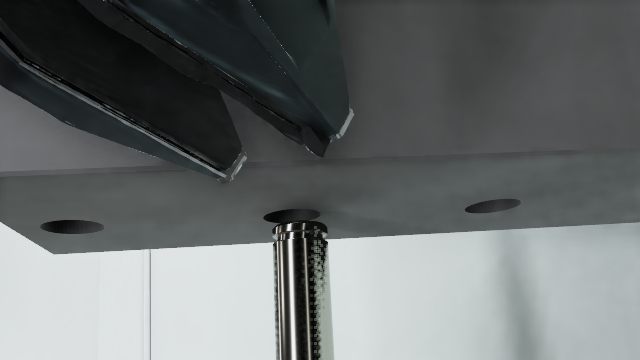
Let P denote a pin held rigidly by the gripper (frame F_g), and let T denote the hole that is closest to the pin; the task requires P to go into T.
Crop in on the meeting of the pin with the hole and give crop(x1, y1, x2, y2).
crop(210, 150, 420, 360)
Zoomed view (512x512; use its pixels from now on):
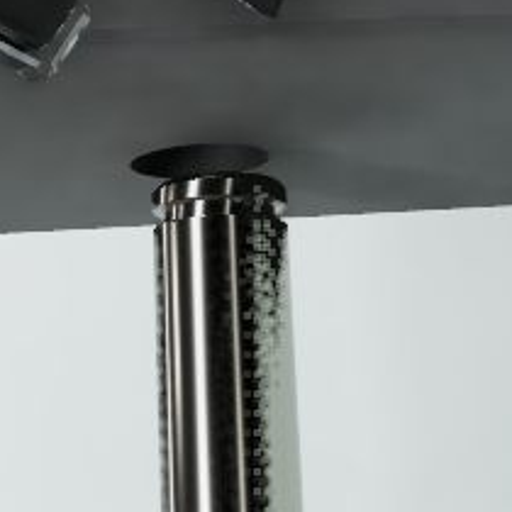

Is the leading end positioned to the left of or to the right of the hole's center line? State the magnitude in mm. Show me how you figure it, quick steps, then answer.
Leading end at (218, 186), hole at (200, 161)
Gap along the axis ≈ 2.8 mm
Pushed straight in, it lands at (216, 156)
Its miss has a component of 16.8 px to the right
Scale that way ≈ 11.07 px/mm
Offset = 16.8 / 11.07 = 1.5 mm
Answer: 1.5 mm right

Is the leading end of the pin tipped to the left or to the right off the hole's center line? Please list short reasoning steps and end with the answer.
Leading end at (218, 186)
20 mm back along its center line: (228, 415)
If it were straight, that would be at (234, 414)
The difference has a component of 6.6 px to the left
At about 11.73 px/mm, that's 6.6 / 11.73 = 0.6 mm
Its tail end leans asin(0.6 / 20) = 2° that way, so its leading end points to the right
Answer: Right

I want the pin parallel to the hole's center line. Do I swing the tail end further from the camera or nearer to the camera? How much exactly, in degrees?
0°

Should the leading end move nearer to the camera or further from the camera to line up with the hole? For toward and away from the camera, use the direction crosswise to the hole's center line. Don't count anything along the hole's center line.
Further

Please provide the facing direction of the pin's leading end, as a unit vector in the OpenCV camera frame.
[-0.05, -0.95, 0.30]

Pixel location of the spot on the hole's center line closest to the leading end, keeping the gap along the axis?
(202, 191)

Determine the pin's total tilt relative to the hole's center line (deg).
2
